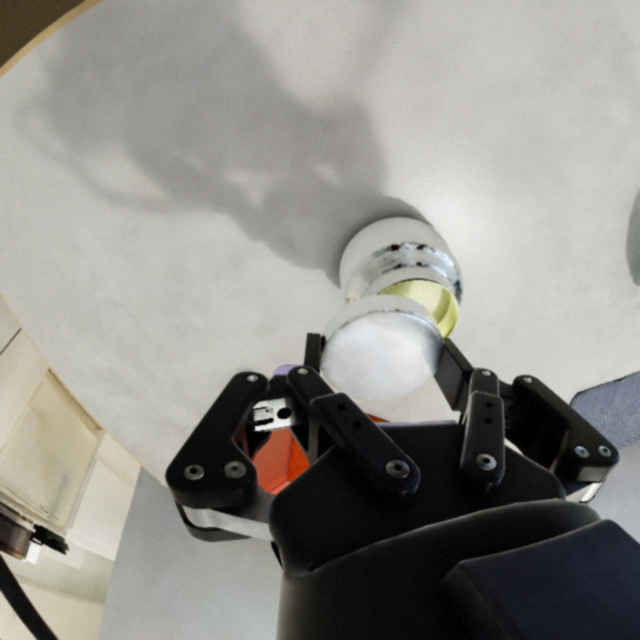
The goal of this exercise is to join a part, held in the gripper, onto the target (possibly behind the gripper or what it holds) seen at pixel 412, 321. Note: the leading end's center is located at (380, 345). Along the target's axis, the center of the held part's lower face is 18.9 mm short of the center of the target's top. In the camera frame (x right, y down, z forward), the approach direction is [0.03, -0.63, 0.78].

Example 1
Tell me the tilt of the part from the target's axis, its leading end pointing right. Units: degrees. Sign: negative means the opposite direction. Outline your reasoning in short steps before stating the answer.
Leading end at (380, 345)
10 mm back along its center line: (382, 358)
If it were straight, that would be at (382, 358)
The difference has a component of 0.4 px right
At about 1.97 px/mm, that's 0.4 / 1.97 = 0.2 mm
Its rear end leans asin(0.2 / 10) = 1° that way, so its leading end points left
Answer: -1
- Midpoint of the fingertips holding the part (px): (379, 348)
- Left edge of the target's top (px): (363, 332)
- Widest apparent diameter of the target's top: 99 px
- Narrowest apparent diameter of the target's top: 75 px
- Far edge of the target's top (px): (417, 355)
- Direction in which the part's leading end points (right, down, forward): [0.02, -0.61, 0.79]
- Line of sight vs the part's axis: 43°
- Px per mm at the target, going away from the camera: 1.3
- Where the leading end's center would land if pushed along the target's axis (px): (376, 322)
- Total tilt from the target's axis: 2°
